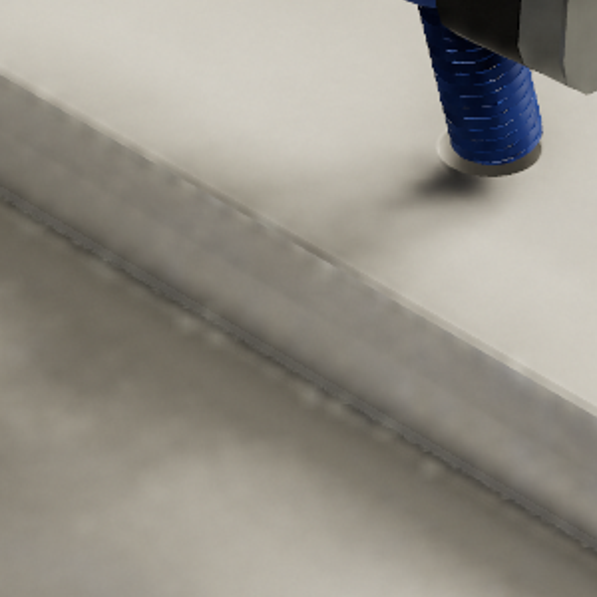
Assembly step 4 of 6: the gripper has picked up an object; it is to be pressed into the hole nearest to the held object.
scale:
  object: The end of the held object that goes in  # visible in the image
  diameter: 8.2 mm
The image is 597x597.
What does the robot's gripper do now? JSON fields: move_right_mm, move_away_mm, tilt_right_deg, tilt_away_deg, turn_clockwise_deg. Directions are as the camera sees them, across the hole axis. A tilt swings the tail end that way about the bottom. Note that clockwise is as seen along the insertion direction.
{"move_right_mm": -0.7, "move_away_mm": 3.9, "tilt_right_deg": 11, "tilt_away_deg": 9, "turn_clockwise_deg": 0}
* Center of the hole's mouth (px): (489, 147)
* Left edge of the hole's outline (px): (438, 145)
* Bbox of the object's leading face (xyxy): [451, 105, 543, 168]
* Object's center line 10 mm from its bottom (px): (477, 51)
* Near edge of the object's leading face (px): (497, 168)
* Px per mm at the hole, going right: 11.3
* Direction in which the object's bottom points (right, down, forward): [0.14, 0.76, 0.63]
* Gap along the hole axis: 3.7 mm
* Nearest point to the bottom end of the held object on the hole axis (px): (490, 112)
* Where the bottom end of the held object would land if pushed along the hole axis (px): (496, 171)
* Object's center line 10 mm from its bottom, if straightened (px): (500, 40)
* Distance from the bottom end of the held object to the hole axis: 4.0 mm
